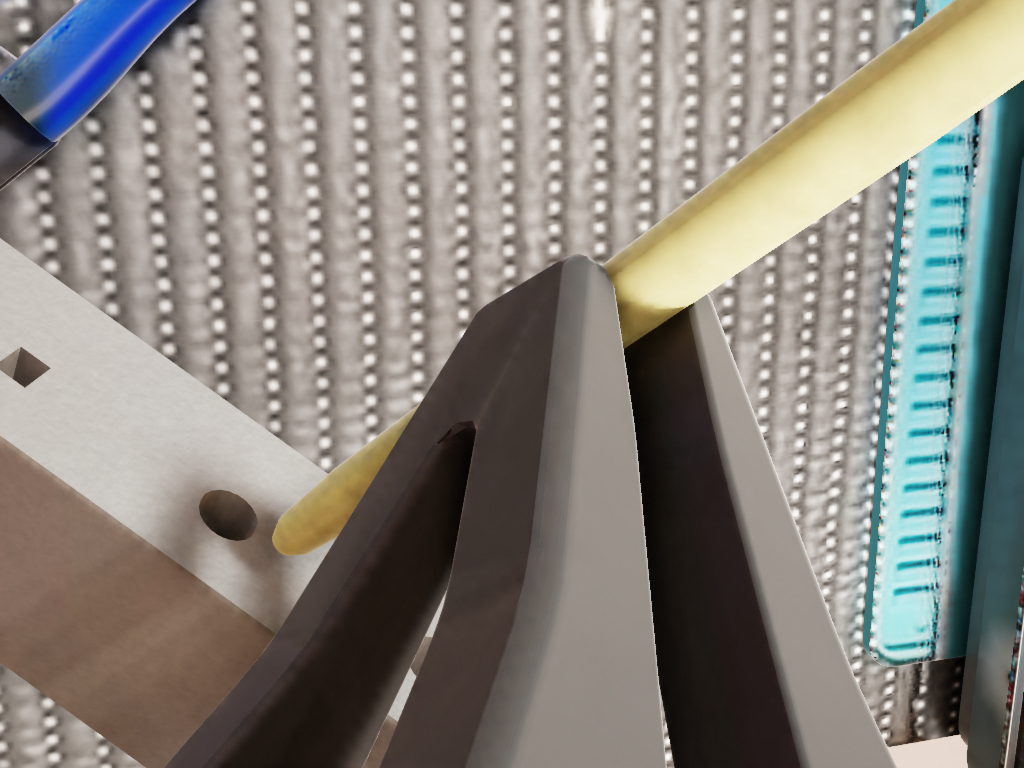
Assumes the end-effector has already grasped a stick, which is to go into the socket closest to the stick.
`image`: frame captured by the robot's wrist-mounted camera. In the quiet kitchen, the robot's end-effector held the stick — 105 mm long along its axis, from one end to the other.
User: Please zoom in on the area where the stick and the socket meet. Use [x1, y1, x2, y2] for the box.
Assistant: [160, 320, 480, 640]
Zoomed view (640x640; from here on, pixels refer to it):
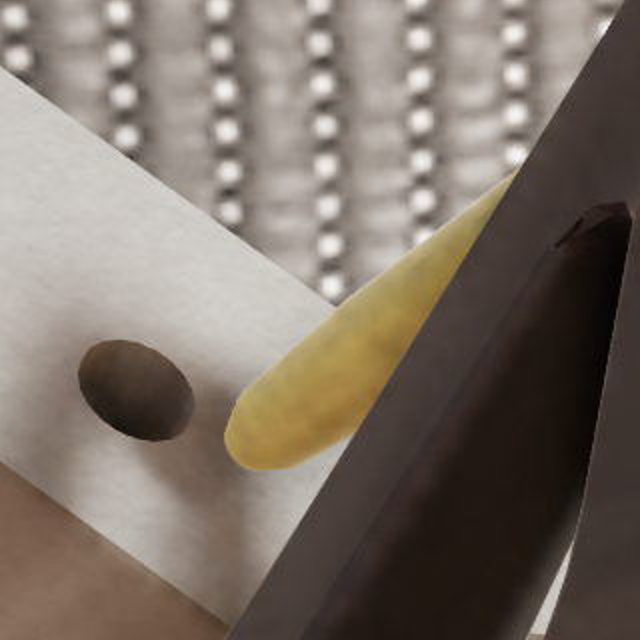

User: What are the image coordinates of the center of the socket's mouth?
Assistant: (137, 389)

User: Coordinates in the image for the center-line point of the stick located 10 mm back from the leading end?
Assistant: (333, 384)

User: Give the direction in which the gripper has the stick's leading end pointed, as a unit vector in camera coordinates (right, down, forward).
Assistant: [-0.59, 0.42, 0.69]

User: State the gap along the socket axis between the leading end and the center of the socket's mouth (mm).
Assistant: 6

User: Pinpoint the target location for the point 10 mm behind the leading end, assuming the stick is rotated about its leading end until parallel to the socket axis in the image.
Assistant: (305, 346)

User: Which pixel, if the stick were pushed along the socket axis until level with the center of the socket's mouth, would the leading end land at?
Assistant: (214, 503)

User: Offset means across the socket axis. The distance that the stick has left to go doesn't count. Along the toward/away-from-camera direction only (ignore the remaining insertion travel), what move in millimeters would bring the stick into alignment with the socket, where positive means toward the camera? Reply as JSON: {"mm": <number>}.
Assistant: {"mm": -5}

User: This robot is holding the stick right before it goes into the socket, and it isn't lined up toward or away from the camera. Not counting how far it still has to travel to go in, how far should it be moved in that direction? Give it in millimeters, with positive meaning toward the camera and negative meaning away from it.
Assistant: -5 mm

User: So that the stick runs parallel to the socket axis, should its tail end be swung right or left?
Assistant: left

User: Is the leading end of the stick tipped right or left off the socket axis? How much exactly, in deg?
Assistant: 13° left

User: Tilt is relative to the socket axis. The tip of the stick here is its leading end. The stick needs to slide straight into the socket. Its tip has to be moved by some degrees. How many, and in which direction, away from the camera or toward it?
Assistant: 7 degrees, toward the camera.

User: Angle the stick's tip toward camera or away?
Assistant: toward
